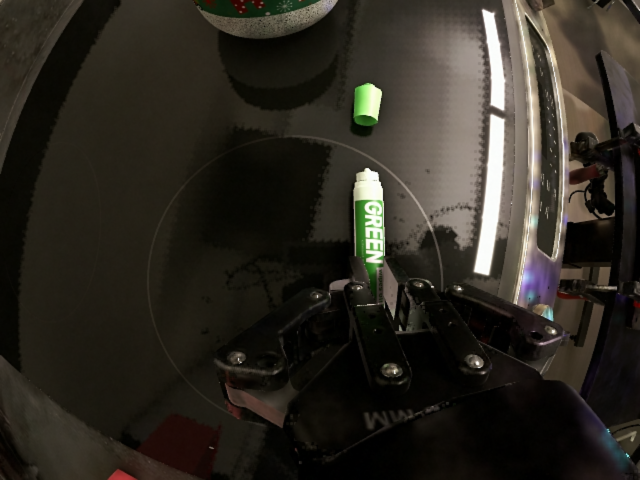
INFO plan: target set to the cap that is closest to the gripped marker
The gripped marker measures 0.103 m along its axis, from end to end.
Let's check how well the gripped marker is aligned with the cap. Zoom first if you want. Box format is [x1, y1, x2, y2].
[260, 70, 460, 270]
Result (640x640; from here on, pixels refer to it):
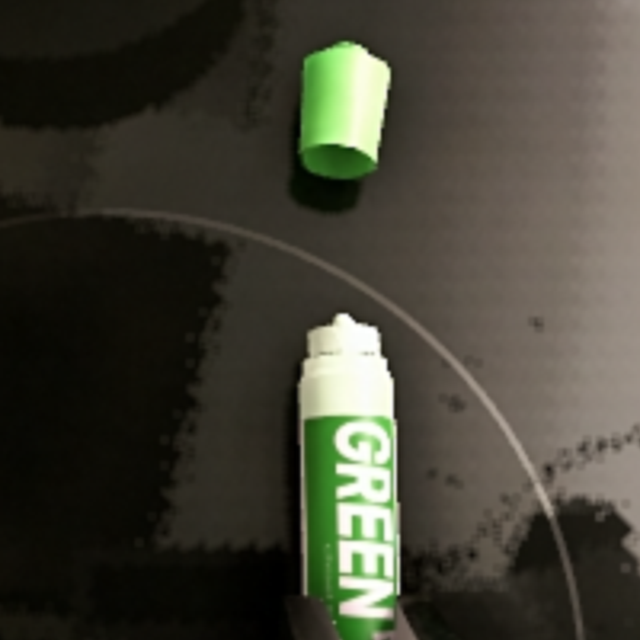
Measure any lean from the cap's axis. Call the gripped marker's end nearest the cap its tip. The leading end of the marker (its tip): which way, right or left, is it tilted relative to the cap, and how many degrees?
Left, 9°
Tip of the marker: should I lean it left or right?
Right.
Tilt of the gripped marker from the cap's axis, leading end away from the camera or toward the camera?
toward
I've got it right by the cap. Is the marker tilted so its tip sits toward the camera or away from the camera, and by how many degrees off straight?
Tip toward the camera, 3°
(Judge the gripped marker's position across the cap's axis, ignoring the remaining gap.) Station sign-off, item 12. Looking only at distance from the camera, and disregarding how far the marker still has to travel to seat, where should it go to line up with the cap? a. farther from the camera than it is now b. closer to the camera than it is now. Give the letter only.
a
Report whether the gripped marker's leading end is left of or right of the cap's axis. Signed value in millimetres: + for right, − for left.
4.4
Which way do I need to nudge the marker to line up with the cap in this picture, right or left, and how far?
Left, 4.4 mm
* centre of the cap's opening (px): (337, 162)
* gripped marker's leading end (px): (342, 314)
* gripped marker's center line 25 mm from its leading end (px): (347, 442)
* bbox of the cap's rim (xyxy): [302, 145, 371, 177]
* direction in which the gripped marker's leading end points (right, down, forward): [-0.02, -1.00, 0.02]
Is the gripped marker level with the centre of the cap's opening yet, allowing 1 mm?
no
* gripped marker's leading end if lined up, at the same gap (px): (319, 316)
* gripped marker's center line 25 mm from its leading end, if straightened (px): (327, 440)
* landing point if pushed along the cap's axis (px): (359, 157)
